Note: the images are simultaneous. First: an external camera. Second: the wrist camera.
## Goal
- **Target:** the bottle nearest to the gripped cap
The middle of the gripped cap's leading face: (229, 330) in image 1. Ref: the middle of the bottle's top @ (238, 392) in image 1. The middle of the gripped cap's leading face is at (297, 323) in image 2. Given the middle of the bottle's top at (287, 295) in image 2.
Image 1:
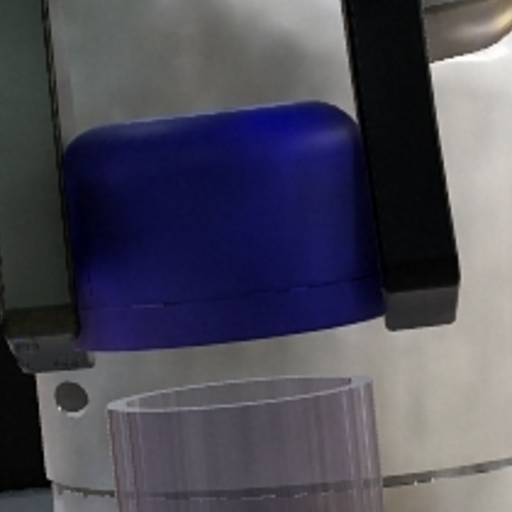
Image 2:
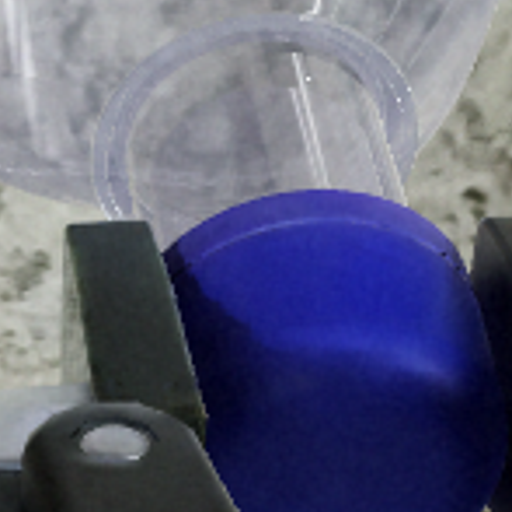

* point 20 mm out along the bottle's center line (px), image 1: (216, 182)
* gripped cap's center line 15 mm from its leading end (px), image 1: (211, 173)
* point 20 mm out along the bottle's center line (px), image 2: (324, 455)
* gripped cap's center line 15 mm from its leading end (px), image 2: (324, 447)
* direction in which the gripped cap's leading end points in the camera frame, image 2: [-0.03, -0.68, 0.73]
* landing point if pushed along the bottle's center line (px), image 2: (286, 280)
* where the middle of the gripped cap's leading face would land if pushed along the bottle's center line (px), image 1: (236, 390)

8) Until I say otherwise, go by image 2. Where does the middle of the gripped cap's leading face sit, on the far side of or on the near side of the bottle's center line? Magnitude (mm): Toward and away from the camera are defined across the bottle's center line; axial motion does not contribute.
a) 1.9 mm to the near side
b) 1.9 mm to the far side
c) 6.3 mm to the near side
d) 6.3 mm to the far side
a

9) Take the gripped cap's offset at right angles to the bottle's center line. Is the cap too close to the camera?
Yes.
